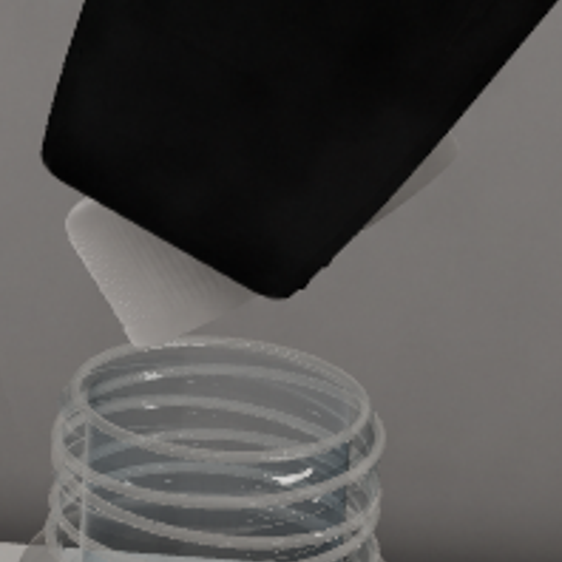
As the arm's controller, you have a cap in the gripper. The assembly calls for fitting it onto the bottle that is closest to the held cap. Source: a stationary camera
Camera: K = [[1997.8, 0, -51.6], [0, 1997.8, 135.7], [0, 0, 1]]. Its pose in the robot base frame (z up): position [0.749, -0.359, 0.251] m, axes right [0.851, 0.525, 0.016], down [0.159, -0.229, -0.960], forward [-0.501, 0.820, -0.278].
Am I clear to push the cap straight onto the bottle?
No. Tilt the cap's top 36° right and 11° closer to the camera, pivoting on its leading end. Move the cap 5.4 mm left and 5.8 mm closer to the camera. Then push it straight on.
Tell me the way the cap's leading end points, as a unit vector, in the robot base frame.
[0.60, 0.07, -0.80]
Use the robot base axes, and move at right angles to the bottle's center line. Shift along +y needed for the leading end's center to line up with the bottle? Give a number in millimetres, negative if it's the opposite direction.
-7.3
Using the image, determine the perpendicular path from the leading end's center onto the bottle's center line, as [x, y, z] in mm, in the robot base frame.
[-2.8, -7.3, 0.0]
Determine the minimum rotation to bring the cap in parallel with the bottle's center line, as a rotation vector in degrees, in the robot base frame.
[-5, 37, 0]
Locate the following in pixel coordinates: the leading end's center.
(294, 245)
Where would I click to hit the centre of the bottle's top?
(219, 390)
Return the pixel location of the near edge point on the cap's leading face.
(275, 286)
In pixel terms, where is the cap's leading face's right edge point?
(460, 145)
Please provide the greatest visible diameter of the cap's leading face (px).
383 px
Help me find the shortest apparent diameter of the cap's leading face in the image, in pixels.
47 px
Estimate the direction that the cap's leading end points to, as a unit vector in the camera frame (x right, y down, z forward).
[0.53, 0.85, -0.02]
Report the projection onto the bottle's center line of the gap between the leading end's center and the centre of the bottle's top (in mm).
11.1 mm
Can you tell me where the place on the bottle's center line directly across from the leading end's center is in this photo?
(226, 263)
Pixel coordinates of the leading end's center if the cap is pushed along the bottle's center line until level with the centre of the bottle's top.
(285, 369)
